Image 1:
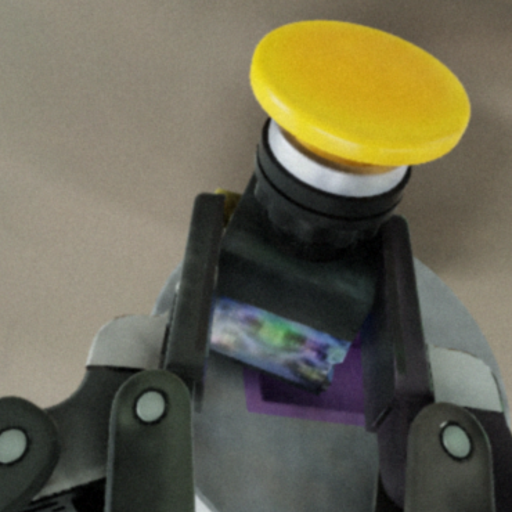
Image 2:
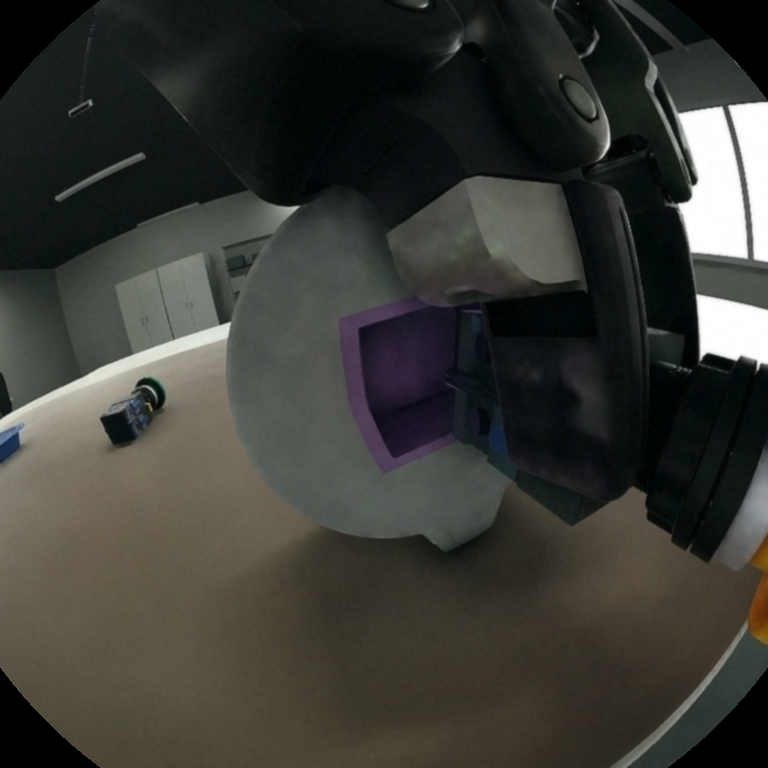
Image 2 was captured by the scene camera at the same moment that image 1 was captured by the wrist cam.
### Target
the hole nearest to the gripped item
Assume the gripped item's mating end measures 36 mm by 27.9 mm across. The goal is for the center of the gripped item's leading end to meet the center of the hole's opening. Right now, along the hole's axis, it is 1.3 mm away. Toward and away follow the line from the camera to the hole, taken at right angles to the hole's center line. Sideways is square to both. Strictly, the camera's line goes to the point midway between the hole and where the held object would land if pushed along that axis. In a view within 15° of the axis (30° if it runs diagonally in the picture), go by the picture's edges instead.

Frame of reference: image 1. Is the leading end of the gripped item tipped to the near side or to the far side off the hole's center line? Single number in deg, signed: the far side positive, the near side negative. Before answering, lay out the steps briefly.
If it were straight, the gripped item would be seen about 35° from end-on
It's seen about 34° from end-on
Its back end leans 35 - 34 = 1° to the near side, so its leading end points to the far side
Final answer: +1
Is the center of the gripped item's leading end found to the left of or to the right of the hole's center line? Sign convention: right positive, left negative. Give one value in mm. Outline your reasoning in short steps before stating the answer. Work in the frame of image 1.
Leading end at (274, 324), hole at (330, 348)
Gap along the axis ≈ 1.3 mm
Pushed straight in, it lands at (273, 327)
Its miss has a component of 61.5 px left
Scale that way ≈ 3.99 px/mm
Offset = 61.5 / 3.99 = 15.4 mm
Final answer: -15.4
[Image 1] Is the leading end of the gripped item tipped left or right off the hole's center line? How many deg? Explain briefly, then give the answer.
Leading end at (274, 324)
50 mm back along its center line: (323, 185)
If it were straight, that would be at (325, 184)
The difference has a component of 1.1 px left
At about 5.03 px/mm, that's 1.1 / 5.03 = 0.2 mm
Its back end leans asin(0.2 / 50) = 0° that way
Final answer: 0°
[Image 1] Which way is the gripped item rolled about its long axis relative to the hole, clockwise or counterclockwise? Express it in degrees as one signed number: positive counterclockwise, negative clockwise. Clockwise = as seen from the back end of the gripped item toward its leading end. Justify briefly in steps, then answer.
Across its leading end, its midline runs from (211, 300) to (339, 349)
Matched to the hole, that would run from (207, 315) to (339, 333)
So it's rolled about 15° clockwise
Final answer: -15
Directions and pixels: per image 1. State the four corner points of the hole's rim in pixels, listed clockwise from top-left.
(258, 287), (394, 307), (415, 420), (252, 399)
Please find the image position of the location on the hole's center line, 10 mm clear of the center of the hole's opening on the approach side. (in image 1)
(341, 327)
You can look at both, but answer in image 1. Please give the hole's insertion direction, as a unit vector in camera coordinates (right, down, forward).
[-0.19, 0.77, 0.61]
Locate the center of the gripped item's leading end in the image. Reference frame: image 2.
(502, 368)
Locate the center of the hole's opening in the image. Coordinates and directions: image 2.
(447, 372)
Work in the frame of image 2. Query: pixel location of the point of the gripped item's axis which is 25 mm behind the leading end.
(584, 398)
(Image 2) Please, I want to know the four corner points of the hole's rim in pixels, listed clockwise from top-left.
(347, 331), (503, 286), (515, 401), (384, 462)
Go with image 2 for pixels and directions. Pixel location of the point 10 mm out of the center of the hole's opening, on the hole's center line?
(473, 384)
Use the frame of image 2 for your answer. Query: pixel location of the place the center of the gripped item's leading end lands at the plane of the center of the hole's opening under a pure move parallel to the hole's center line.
(499, 367)
